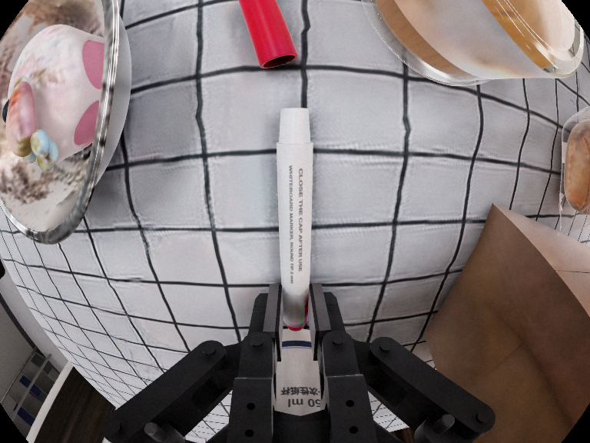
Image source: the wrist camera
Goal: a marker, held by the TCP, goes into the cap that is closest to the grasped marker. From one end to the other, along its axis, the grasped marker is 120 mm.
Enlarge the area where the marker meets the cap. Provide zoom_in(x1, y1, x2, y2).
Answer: zoom_in(210, 0, 410, 200)
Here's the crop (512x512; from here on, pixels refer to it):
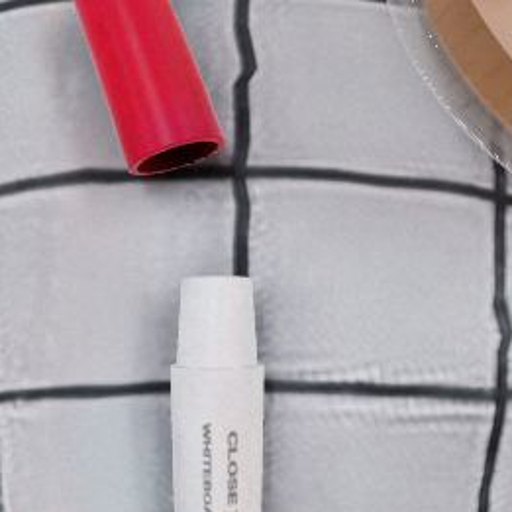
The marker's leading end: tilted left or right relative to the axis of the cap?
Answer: right
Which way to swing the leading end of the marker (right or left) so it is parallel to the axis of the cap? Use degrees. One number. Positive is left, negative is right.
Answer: 17
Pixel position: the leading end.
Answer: (216, 277)
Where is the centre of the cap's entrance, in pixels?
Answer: (177, 157)
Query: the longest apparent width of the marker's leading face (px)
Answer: 71 px
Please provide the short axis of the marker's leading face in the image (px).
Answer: 4 px
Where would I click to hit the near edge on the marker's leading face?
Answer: (216, 276)
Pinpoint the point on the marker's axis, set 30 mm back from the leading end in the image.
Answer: (217, 459)
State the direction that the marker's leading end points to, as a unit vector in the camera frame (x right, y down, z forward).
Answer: [0.00, -0.91, -0.41]
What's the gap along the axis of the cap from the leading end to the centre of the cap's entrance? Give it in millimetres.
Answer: 21 mm
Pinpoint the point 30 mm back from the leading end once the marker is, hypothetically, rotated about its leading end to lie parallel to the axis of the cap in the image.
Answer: (270, 452)
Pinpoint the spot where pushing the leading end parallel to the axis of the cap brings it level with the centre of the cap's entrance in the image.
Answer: (176, 156)
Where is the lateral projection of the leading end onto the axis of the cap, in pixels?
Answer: (217, 277)
